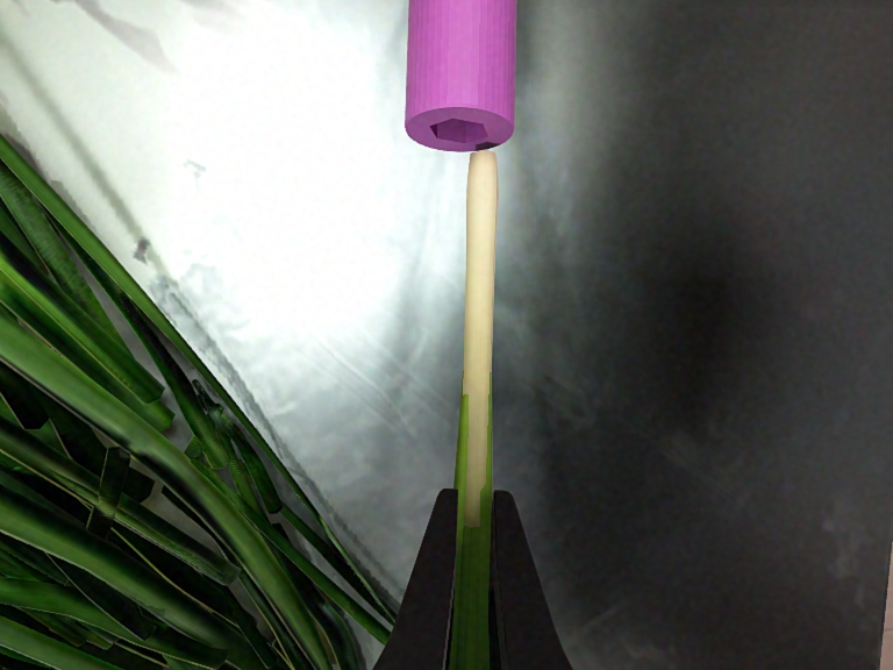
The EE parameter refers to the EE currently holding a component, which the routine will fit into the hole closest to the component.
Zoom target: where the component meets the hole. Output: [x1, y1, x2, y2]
[360, 30, 620, 290]
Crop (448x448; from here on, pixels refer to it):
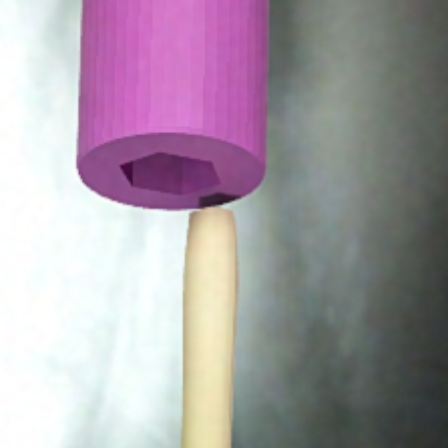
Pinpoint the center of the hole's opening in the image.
[170, 174]
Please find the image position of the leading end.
[213, 206]
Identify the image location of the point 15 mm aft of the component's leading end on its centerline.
[209, 328]
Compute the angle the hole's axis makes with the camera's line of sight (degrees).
67
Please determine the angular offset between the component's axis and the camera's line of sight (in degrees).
68
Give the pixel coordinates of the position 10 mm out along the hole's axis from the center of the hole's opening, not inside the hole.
[168, 258]
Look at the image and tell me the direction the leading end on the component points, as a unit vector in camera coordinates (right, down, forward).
[0.03, -1.00, 0.09]
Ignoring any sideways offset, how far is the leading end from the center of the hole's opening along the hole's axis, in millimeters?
2 mm
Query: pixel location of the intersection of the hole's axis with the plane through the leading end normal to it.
[170, 189]
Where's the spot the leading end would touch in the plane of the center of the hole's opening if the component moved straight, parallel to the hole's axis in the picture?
[213, 191]
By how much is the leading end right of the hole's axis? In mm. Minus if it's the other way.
5
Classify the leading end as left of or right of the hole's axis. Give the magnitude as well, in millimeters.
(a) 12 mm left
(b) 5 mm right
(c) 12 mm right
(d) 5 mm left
b
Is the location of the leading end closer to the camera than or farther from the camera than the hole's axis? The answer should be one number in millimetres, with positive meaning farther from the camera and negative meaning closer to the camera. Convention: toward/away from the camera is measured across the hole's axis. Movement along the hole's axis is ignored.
5
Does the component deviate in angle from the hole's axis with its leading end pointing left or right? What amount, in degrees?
0°
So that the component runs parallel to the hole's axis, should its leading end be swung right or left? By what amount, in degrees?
0°
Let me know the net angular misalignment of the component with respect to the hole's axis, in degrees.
0
